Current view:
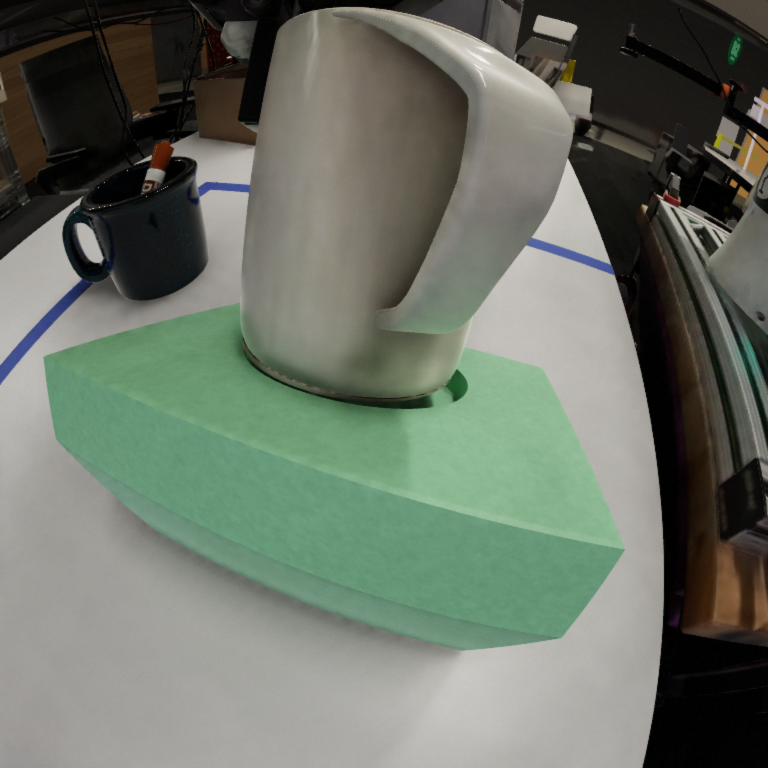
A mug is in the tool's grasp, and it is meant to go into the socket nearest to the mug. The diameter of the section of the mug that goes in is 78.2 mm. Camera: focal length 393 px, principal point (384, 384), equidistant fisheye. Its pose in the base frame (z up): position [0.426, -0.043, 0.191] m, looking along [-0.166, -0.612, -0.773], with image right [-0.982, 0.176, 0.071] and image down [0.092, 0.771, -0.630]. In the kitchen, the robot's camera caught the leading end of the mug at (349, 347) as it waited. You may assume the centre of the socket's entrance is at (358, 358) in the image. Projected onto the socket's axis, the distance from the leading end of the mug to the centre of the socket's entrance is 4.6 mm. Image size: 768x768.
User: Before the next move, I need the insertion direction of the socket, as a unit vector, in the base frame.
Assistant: [0.21, 0.46, -0.86]
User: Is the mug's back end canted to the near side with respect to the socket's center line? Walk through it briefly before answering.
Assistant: If it were straight, the mug would be seen about 74° from end-on
It's seen about 68° from end-on
Its back end leans 74 - 68 = 6° to the near side, so its leading end points to the far side
Answer: yes
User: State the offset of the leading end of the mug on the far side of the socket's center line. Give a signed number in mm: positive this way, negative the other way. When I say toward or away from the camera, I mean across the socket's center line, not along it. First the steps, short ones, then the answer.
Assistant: Leading end at (349, 347), socket at (358, 358)
Gap along the axis ≈ 4.6 mm
Pushed straight in, it lands at (347, 359)
Its miss has a component of 2.1 px to the near side
Scale that way ≈ 0.82 px/mm
Offset = 2.1 / 0.82 = 2.6 mm
Answer: -2.6
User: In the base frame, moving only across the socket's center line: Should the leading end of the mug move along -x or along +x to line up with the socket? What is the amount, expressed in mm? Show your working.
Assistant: Move right ≈ 3.8 mm, along [-0.96, 0.25, -0.10]
Move to the far side ≈ 2.6 mm, along [-0.16, -0.85, -0.50]
x: 3.8 × -0.96 + 2.6 × -0.16 = -4.1 mm
Answer: 4.1 mm -x
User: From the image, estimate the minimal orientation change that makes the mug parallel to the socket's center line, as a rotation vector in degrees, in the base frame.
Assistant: [6, -2, 1]
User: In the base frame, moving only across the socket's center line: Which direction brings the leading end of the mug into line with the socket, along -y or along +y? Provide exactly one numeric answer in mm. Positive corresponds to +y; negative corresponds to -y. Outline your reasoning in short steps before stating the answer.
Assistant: Move right ≈ 3.8 mm, along [-0.96, 0.25, -0.10]
Move to the far side ≈ 2.6 mm, along [-0.16, -0.85, -0.50]
y: 3.8 × 0.25 + 2.6 × -0.85 = -1.3 mm
Answer: -1.3
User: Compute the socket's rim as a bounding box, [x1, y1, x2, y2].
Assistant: [244, 328, 467, 408]
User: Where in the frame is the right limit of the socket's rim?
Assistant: (466, 377)
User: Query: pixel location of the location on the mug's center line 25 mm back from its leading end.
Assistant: (361, 279)
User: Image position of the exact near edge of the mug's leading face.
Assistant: (339, 399)
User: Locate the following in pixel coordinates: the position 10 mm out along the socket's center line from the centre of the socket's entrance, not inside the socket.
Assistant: (362, 332)
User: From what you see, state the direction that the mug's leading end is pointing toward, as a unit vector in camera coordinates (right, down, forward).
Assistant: [-0.18, 0.87, 0.45]
